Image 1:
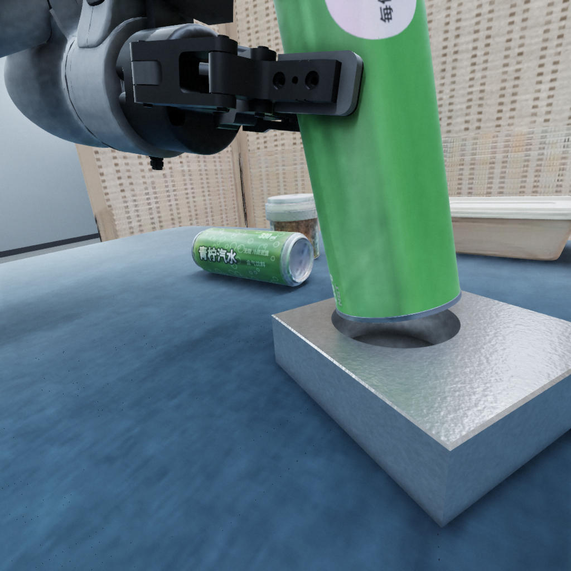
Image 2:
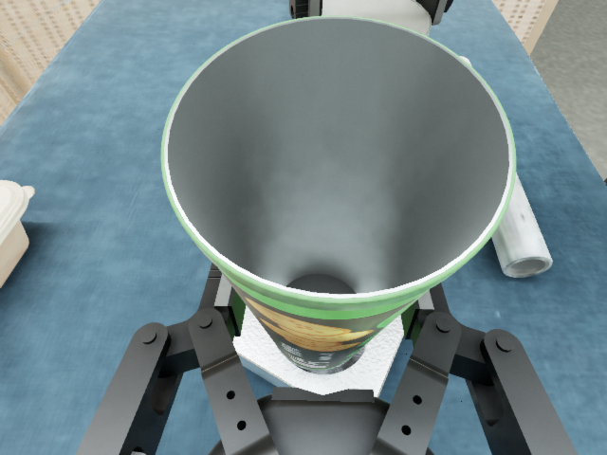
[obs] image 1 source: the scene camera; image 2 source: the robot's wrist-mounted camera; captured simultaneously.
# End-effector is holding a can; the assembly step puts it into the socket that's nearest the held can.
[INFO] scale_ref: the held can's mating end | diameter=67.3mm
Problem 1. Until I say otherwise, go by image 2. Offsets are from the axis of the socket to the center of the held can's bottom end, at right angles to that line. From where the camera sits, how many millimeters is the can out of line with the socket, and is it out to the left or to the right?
4 mm, to the left
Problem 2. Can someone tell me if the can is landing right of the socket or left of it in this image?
It's landing left of it.
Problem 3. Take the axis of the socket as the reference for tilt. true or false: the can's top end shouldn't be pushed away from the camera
false
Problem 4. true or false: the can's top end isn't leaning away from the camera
true
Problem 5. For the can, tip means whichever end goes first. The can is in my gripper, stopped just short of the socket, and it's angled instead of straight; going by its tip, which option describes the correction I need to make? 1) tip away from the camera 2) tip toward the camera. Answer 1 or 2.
2
